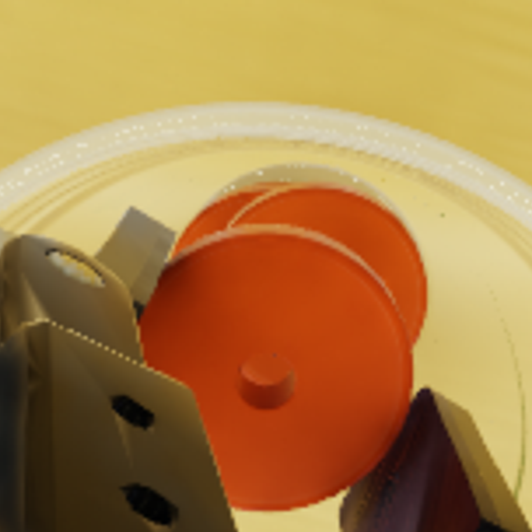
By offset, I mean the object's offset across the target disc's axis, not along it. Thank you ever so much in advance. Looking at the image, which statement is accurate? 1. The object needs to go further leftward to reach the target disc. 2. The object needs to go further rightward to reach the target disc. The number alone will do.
2
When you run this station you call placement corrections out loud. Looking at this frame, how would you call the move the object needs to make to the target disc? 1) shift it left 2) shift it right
2
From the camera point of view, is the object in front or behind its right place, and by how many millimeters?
In front, 1.3 mm
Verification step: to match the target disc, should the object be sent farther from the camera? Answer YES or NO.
YES
